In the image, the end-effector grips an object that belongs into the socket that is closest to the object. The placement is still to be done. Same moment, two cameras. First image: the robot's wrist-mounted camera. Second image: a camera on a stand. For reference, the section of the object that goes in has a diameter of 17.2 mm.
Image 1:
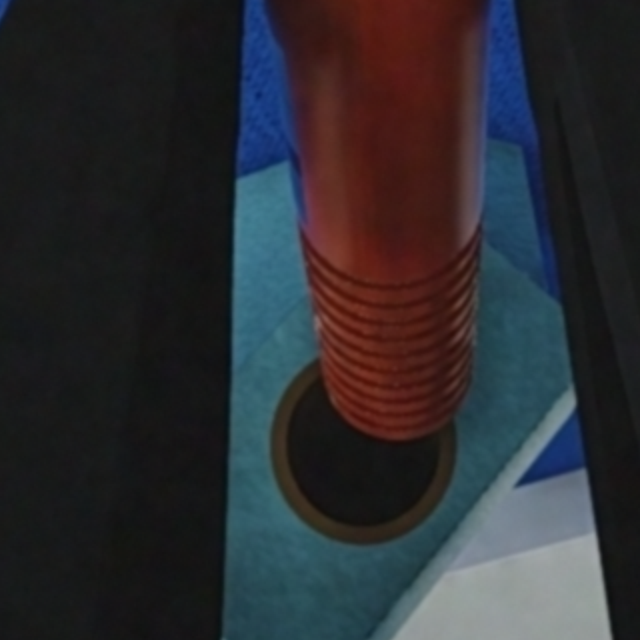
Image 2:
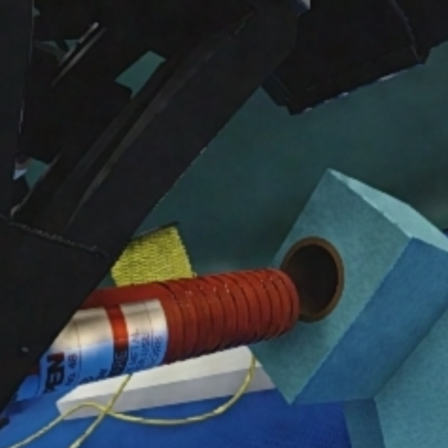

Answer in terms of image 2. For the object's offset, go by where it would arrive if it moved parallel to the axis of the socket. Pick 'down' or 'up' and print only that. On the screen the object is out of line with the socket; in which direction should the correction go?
up
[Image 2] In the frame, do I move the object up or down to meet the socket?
up
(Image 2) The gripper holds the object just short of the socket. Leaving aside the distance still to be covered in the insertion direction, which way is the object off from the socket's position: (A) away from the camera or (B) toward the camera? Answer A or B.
A
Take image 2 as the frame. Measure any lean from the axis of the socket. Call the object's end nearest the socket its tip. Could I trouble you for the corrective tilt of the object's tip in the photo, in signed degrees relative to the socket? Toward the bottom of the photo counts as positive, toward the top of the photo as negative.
+11°
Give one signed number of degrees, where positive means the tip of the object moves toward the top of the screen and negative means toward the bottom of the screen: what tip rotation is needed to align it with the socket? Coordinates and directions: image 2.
-11
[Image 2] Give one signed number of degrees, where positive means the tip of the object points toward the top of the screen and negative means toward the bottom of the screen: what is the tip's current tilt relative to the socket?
11
